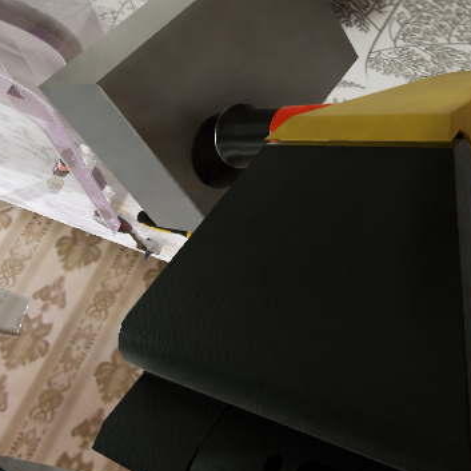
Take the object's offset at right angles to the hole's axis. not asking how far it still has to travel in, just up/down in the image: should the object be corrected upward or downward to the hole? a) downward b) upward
a

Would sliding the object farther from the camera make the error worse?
No

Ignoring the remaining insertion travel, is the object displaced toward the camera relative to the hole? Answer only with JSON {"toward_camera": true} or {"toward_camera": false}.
{"toward_camera": true}

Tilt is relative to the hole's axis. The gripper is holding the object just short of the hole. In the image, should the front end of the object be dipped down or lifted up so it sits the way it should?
up

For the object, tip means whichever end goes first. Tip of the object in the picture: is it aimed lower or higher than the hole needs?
lower
